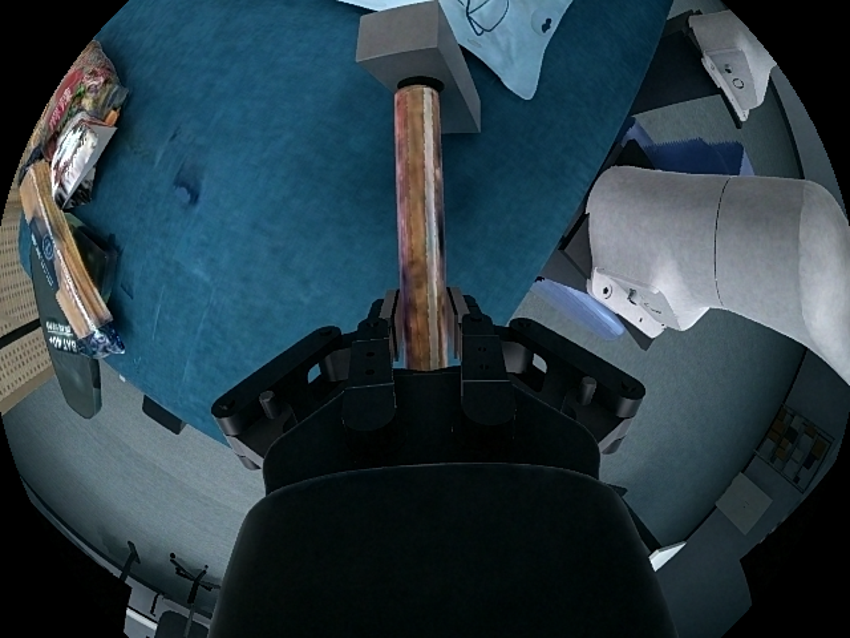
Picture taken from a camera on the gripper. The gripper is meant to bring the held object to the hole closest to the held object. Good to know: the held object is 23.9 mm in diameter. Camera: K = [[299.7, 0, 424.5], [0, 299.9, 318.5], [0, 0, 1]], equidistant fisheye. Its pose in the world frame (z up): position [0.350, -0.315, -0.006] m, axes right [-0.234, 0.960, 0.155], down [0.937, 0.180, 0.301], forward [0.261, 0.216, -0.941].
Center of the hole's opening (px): [420, 86]
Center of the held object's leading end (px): [416, 93]
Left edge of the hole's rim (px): [397, 86]
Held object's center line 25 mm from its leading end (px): [417, 132]
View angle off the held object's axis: 59.6 degrees
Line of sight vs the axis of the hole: 63.1 degrees
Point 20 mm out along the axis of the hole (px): [420, 117]
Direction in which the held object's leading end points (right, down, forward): [-0.04, -0.97, -0.22]
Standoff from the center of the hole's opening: 4.7 mm
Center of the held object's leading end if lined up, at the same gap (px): [420, 93]
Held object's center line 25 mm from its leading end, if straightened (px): [415, 133]
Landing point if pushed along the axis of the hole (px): [416, 86]

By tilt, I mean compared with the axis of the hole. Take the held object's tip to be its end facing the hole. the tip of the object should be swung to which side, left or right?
right

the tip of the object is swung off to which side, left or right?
left

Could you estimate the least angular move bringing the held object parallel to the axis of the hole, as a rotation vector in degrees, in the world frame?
[-1, 5, -3]

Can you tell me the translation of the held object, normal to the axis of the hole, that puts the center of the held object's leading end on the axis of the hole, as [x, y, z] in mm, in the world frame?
[-0.5, 2.2, 0.7]

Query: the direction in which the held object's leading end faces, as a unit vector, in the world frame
[-0.96, -0.26, -0.09]

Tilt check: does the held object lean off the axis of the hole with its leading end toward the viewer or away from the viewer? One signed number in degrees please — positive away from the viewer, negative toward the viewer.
4.9

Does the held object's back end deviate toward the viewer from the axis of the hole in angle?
Yes

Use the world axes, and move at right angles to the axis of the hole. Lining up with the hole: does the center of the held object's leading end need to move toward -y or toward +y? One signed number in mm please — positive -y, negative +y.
-2.2
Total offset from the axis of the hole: 2.4 mm
